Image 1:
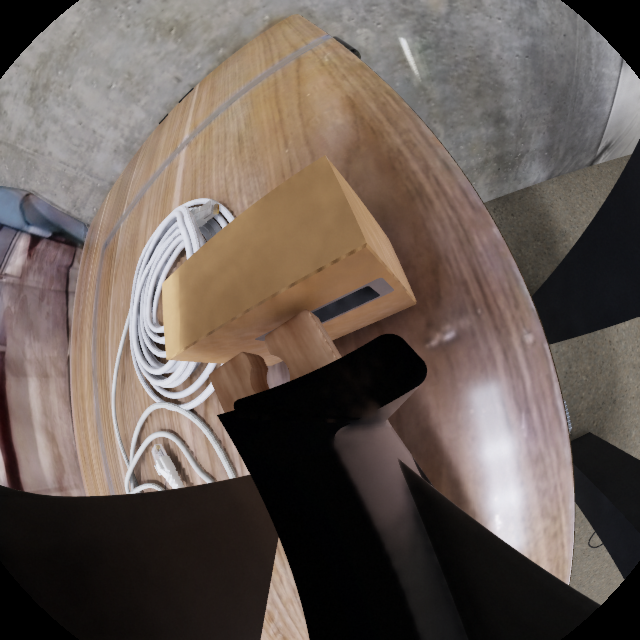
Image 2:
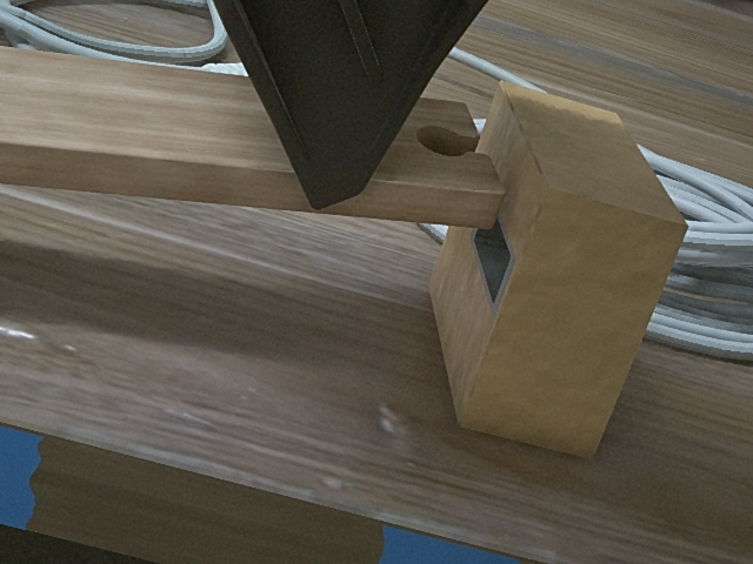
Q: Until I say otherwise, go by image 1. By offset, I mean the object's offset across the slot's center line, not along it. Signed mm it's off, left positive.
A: 21.4 mm

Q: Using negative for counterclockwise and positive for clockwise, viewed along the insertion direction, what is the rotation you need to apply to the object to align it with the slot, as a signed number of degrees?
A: -13.5°

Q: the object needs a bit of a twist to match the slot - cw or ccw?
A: ccw

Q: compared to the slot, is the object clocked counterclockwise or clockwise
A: clockwise

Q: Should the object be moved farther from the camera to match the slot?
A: Yes

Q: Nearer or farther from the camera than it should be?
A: nearer

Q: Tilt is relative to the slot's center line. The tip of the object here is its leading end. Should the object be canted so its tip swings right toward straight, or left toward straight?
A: Right

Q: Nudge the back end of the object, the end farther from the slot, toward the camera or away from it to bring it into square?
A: Away from it

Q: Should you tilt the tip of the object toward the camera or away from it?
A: toward

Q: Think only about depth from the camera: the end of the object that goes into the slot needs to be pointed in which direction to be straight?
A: Toward the camera
